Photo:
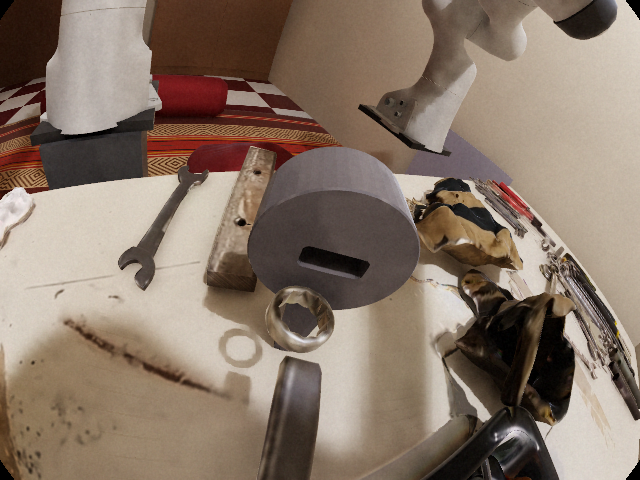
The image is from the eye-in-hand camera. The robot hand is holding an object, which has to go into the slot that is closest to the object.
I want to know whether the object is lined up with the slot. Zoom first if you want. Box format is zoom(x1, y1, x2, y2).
zoom(110, 120, 470, 480)
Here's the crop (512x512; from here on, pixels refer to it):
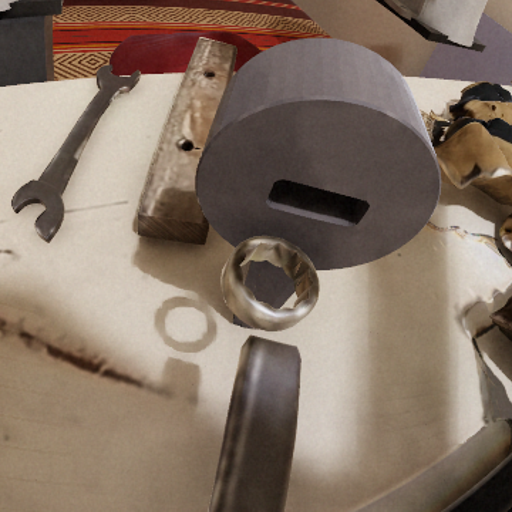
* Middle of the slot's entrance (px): [318, 204]
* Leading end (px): [277, 244]
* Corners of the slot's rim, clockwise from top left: [276, 177], [373, 202], [354, 228], [264, 206]
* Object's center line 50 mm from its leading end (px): [238, 454]
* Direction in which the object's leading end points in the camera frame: [0.12, -0.67, 0.73]
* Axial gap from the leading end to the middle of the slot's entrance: 5 mm
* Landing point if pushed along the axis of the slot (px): [278, 228]
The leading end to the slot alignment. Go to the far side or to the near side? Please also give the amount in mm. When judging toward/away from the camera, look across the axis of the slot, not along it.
Near side, 9 mm
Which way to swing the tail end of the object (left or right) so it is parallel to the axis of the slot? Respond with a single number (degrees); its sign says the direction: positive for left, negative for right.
-4.9
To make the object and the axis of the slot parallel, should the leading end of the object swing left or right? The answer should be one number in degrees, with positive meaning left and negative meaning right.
4.9
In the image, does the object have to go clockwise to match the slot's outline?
No.
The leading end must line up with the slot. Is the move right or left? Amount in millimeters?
Right, 9 mm
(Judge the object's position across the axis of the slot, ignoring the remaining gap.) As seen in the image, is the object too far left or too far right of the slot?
Too far left
